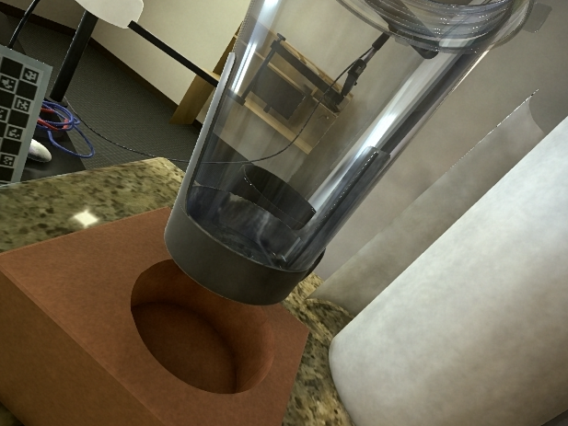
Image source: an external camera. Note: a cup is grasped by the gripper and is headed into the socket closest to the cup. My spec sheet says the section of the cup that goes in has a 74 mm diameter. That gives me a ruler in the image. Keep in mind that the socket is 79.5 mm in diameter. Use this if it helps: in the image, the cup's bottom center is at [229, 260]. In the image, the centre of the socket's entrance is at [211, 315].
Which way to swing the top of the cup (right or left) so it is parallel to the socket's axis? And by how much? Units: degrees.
Right, 8 degrees
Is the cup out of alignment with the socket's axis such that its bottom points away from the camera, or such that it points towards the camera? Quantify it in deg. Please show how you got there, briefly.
Bottom at [229, 260]
50 mm back along its center line: [277, 174]
If it were straight, that would be at [288, 183]
The difference has a component of 1.4 px away from the camera
At about 0.5 px/mm, that's 1.4 / 0.5 = 2.8 mm
Its top leans asin(2.8 / 50) = 3° that way, so its bottom points towards the camera
=> Towards, 3 degrees
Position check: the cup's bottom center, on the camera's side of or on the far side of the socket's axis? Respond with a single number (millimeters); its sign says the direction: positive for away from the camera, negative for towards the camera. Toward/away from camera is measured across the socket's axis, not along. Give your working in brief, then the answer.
Bottom at [229, 260], socket at [211, 315]
Gap along the axis ≈ 27.0 mm
Pushed straight in, it lands at [201, 295]
Its miss has a component of 9.9 px away from the camera
Scale that way ≈ 1.29 px/mm
Offset = 9.9 / 1.29 = 7.7 mm
=> +7.7
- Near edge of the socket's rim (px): [168, 373]
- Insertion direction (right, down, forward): [-0.60, 0.74, 0.31]
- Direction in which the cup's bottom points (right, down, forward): [-0.50, 0.83, 0.26]
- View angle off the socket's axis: 50 degrees
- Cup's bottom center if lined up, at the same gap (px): [240, 279]
